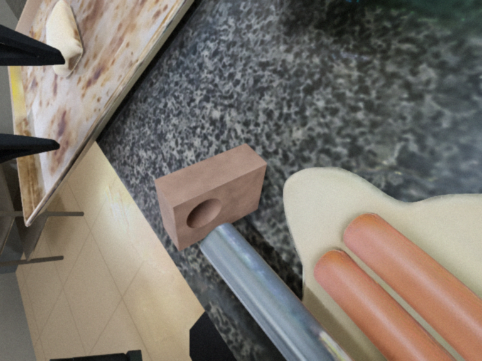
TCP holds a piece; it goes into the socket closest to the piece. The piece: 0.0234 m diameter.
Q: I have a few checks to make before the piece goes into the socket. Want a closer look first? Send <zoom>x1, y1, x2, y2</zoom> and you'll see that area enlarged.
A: <zoom>110, 131, 340, 361</zoom>
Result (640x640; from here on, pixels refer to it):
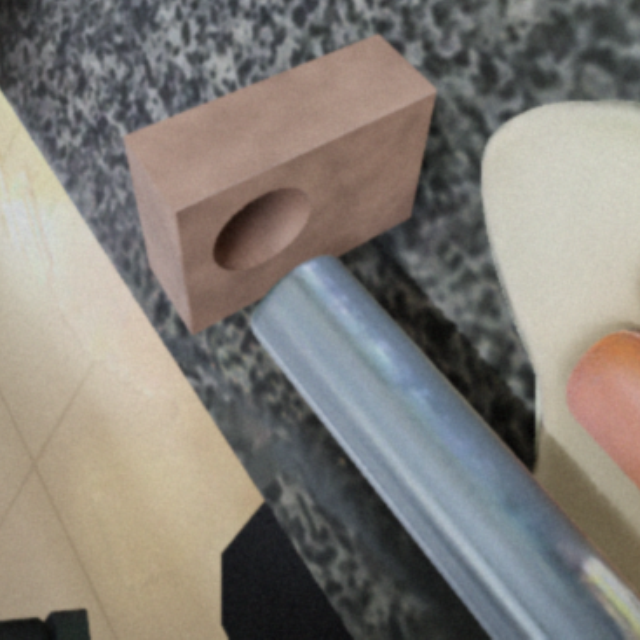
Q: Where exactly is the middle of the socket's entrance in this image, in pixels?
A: (263, 229)
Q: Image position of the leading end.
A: (295, 294)
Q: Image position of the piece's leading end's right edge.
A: (337, 257)
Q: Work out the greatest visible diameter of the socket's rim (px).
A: 114
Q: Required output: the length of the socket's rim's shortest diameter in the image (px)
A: 58
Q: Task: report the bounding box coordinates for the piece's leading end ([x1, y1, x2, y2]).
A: [249, 253, 338, 333]
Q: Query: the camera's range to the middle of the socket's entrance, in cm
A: 18.0 cm
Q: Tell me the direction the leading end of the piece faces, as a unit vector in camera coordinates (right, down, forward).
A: [-0.64, -0.63, 0.45]
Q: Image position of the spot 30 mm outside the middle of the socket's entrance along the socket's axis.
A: (339, 331)
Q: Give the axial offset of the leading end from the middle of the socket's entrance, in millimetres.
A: 17
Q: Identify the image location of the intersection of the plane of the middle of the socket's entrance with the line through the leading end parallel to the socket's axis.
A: (253, 237)
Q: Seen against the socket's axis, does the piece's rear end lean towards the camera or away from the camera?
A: Away
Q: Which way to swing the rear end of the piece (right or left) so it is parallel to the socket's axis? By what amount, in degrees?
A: 3.5° left
